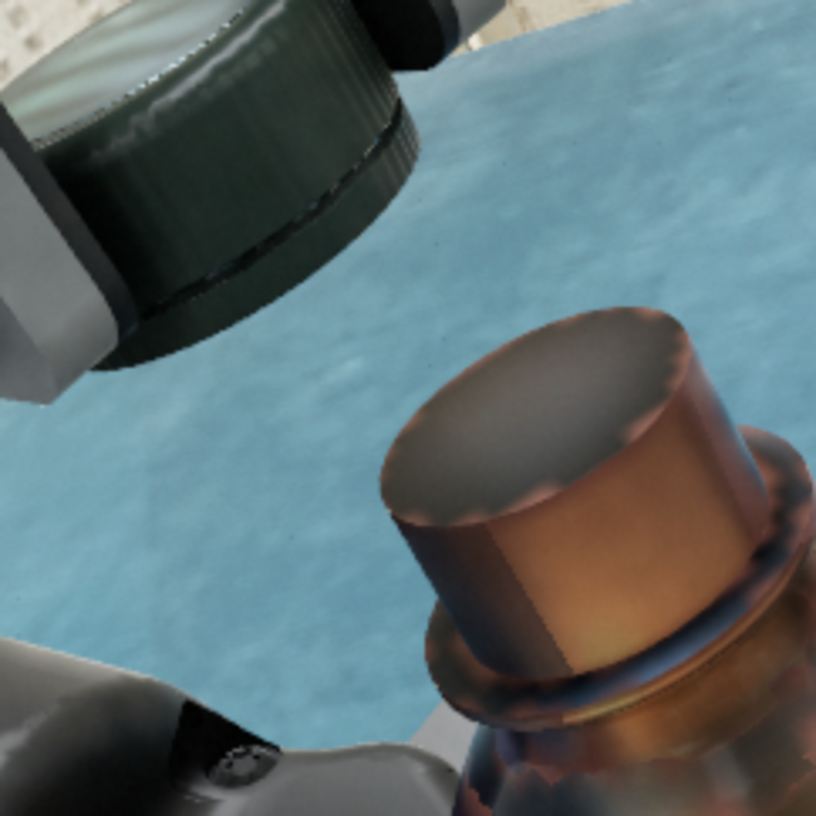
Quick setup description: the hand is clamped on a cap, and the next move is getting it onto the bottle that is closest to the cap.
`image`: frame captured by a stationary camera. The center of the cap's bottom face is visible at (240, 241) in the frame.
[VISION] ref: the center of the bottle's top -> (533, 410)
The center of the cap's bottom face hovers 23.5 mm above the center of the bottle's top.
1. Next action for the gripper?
Tilt the cap's top 2° right, pivoting on its leading end. Shift the cap 11.8 mm right and 2.5 mm away from the camera. Then push it straight on.
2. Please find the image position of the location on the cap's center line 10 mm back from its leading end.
(164, 121)
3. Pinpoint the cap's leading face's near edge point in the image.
(269, 307)
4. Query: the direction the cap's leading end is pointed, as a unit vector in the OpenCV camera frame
[0.46, 0.83, 0.30]
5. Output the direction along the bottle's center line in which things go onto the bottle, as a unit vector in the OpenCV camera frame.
[0.43, 0.85, 0.31]
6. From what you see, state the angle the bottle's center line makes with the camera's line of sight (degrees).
64
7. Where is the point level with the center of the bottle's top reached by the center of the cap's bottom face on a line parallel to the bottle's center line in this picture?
(398, 509)
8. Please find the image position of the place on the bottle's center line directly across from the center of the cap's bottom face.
(385, 144)
